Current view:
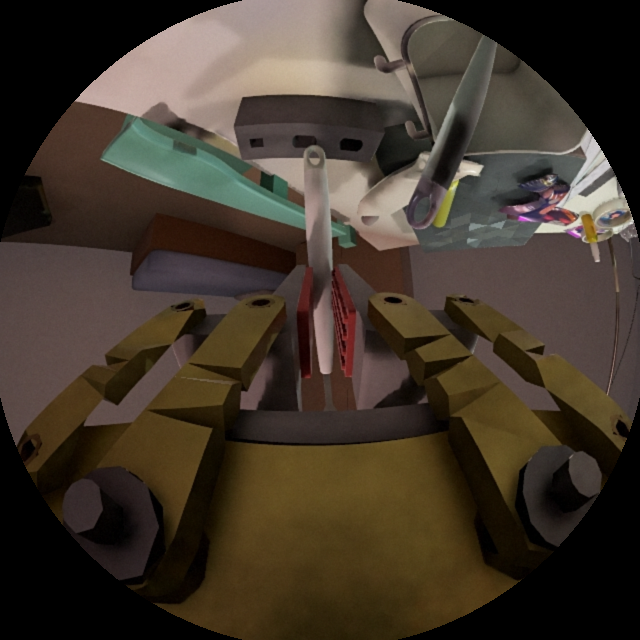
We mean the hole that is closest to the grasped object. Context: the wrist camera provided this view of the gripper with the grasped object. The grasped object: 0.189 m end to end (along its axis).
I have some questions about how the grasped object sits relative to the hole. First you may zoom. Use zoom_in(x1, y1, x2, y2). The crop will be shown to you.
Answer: zoom_in(260, 120, 360, 220)
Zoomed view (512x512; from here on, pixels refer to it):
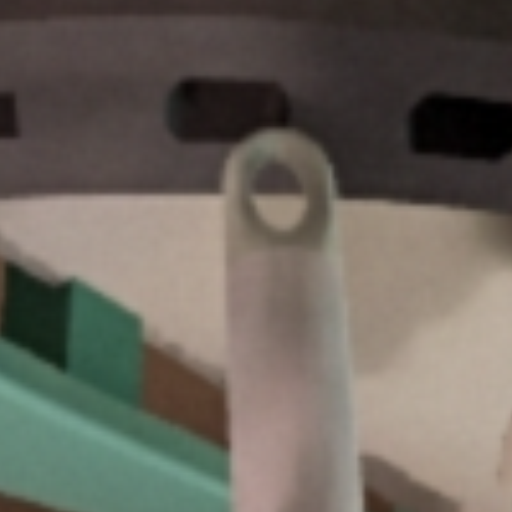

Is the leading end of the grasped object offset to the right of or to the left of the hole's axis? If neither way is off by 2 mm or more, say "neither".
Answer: Right

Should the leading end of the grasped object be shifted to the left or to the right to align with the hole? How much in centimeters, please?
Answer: Left, 0.61 cm

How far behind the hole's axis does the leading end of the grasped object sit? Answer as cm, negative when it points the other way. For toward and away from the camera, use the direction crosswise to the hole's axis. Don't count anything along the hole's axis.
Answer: -0.40
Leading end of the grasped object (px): (275, 138)
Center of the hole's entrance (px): (226, 111)
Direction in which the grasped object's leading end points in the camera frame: [-0.05, -1.00, 0.02]
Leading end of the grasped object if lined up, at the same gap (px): (227, 159)
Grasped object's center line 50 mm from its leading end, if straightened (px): (288, 459)
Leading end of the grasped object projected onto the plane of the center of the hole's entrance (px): (273, 89)
